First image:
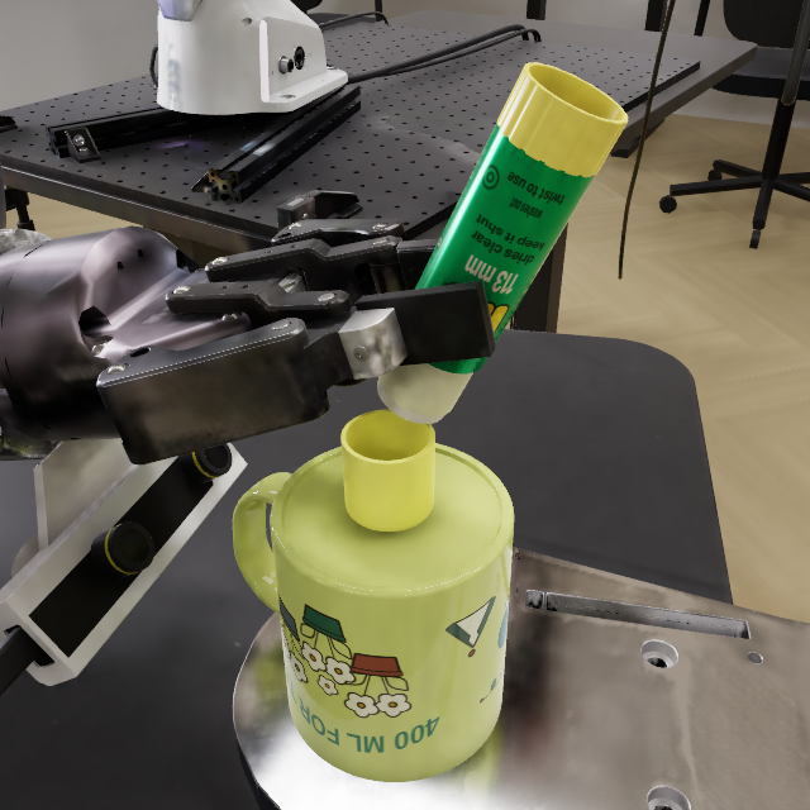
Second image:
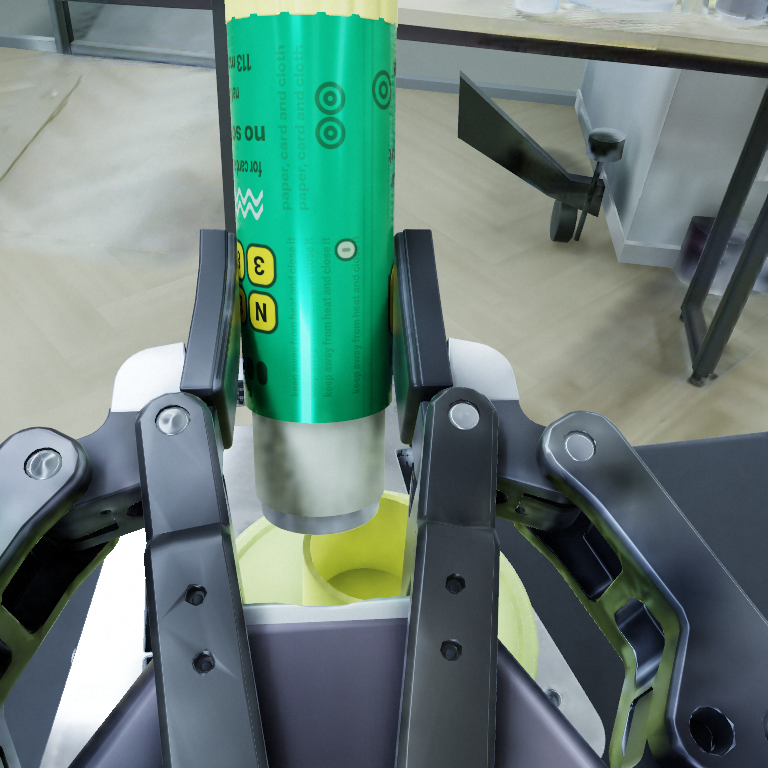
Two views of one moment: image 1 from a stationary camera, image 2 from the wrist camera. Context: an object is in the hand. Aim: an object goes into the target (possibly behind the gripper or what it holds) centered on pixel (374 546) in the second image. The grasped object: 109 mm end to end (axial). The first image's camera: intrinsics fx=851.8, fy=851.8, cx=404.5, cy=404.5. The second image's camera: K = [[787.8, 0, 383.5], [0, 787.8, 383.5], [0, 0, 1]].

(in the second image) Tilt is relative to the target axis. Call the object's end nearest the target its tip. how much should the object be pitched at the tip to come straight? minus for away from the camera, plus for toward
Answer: -24°

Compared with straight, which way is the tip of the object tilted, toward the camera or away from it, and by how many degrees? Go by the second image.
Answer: Toward the camera, 24°

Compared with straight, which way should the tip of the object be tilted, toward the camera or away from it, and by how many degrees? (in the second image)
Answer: Away from the camera, 24°

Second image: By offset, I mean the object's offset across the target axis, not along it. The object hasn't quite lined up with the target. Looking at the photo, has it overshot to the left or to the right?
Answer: It has overshot to the left.

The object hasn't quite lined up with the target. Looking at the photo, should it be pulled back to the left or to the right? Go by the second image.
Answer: It should be pulled back to the right.

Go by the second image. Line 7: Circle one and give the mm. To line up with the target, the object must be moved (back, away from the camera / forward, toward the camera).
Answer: Forward, toward the camera, 3 mm

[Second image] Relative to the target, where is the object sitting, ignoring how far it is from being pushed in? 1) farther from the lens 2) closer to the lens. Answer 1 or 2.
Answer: 1

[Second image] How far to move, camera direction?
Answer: 3 mm toward the camera.

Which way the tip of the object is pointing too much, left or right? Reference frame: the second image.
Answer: It points too much to the right.

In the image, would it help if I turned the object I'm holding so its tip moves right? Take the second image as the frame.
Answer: No

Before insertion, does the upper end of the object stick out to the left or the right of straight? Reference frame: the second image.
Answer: left
